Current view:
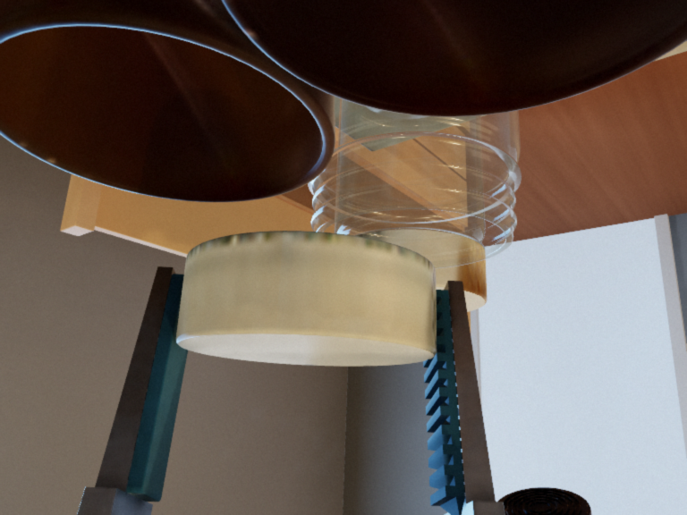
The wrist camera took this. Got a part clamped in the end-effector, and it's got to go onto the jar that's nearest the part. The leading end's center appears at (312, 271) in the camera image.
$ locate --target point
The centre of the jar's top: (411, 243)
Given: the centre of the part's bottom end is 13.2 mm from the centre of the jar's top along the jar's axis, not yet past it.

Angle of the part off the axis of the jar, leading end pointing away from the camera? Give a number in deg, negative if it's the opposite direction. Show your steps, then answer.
Leading end at (312, 271)
20 mm back along its center line: (307, 351)
If it were straight, that would be at (307, 351)
The difference has a component of 0.0 px closer to the camera
At about 0.64 px/mm, that's 0.0 / 0.64 = 0.0 mm
Its rear end leans asin(0.0 / 20) = 0° that way
=> 0
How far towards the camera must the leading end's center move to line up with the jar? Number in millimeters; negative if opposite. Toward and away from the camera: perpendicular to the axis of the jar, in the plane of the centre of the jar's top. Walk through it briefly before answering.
Leading end at (312, 271), jar at (411, 243)
Gap along the axis ≈ 13.2 mm
Pushed straight on, it lands at (315, 221)
Its miss has a component of 19.2 px closer to the camera
Scale that way ≈ 1.22 px/mm
Offset = 19.2 / 1.22 = 15.7 mm
=> -15.7
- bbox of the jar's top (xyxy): [313, 206, 514, 269]
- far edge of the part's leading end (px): (320, 297)
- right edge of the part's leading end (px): (434, 274)
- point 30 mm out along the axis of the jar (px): (411, 349)
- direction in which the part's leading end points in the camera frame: [0.04, -0.96, 0.29]
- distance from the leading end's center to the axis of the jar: 30.6 mm
